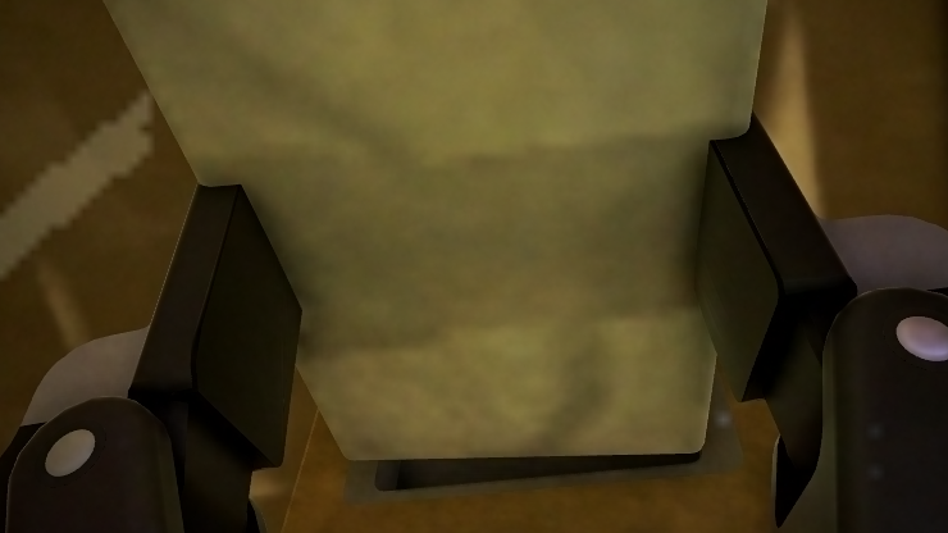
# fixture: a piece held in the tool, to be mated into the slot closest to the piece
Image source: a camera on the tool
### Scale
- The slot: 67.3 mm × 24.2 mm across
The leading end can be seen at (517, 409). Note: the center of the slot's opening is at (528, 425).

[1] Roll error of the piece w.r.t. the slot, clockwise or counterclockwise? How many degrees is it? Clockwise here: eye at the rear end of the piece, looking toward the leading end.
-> 0°
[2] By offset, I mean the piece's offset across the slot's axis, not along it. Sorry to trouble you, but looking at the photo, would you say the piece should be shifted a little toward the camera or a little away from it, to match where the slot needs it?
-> away
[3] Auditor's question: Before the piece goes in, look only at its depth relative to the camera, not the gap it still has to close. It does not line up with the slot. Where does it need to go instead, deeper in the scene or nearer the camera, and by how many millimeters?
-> Deeper in the scene, 4 mm
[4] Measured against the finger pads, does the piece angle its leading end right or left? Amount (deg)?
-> 0°
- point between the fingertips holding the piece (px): (469, 145)
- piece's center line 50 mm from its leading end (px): (479, 202)
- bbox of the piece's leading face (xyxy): [344, 357, 704, 465]
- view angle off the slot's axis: 35°
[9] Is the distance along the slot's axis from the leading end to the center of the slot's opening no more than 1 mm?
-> no
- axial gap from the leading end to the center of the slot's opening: 0.012 m
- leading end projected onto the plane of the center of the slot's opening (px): (531, 442)
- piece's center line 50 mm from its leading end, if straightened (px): (434, 213)
